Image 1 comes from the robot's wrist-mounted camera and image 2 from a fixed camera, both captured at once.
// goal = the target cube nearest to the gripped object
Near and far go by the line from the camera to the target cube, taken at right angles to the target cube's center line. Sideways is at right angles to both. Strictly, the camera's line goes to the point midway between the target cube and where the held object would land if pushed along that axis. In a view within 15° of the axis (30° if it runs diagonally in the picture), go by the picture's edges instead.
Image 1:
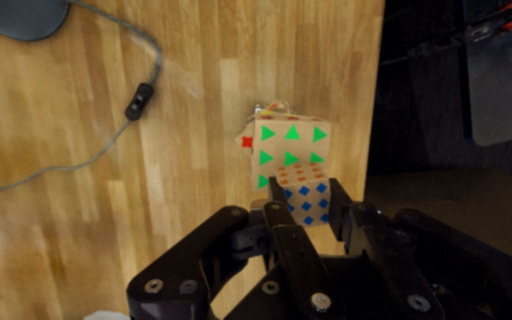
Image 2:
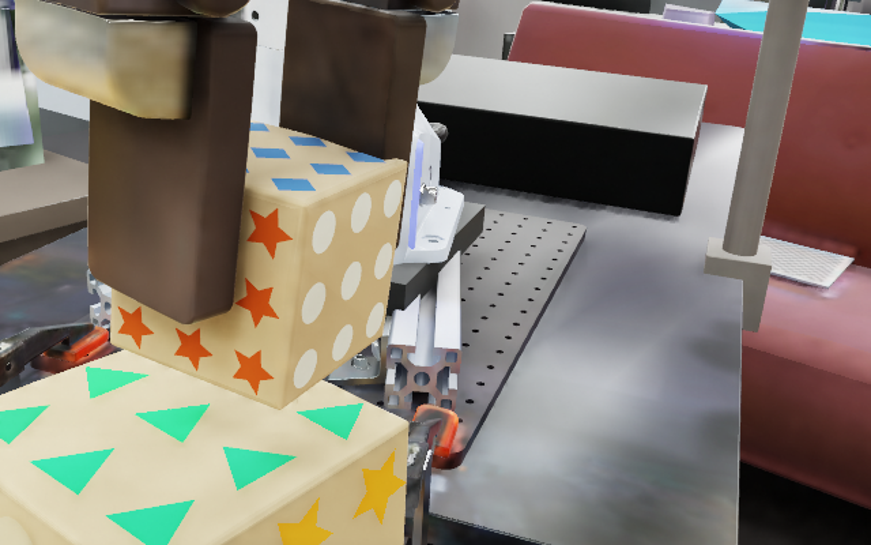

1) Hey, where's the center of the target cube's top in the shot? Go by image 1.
(290, 158)

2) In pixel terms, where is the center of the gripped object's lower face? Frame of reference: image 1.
(298, 184)

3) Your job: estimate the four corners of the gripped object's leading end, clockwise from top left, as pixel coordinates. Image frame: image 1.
(273, 167), (318, 160), (321, 200), (279, 206)

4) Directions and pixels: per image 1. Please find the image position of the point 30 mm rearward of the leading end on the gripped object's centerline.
(306, 205)

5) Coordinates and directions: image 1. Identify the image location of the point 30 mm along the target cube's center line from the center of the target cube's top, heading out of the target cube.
(294, 171)

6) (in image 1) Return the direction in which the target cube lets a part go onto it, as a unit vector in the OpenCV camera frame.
[0.02, -0.26, 0.96]

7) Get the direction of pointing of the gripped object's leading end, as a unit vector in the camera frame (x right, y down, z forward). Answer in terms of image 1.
[-0.01, -0.33, 0.94]

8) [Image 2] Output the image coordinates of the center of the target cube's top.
(174, 417)

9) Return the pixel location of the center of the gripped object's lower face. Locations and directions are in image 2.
(253, 341)

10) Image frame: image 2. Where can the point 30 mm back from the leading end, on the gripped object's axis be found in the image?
(268, 152)

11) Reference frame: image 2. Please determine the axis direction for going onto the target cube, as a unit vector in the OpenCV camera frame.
[-0.07, 0.93, 0.36]

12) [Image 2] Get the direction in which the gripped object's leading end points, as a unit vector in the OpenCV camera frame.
[-0.15, 0.92, 0.37]

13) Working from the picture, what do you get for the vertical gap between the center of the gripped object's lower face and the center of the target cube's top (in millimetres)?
16.6 mm

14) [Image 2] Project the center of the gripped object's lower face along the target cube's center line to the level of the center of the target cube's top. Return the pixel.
(254, 435)

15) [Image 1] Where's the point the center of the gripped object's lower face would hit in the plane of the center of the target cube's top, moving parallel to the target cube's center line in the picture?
(295, 176)

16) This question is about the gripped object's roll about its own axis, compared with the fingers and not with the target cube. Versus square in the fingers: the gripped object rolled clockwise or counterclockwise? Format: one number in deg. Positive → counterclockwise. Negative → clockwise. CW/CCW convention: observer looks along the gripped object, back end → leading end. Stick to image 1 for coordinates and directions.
11.0

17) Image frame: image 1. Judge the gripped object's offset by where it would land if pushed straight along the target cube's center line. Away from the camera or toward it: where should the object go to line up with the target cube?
Toward it

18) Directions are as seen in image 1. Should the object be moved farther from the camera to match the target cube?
No

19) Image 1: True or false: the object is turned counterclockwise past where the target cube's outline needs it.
True

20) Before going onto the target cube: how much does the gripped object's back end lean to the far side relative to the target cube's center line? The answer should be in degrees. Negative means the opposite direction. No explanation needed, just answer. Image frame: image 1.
4.4

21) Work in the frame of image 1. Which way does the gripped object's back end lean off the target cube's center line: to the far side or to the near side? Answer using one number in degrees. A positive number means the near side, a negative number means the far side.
-4.4

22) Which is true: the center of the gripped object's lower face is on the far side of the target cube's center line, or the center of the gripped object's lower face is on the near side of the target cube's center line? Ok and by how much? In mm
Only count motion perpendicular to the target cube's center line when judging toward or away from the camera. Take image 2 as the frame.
Near side, 7.1 mm
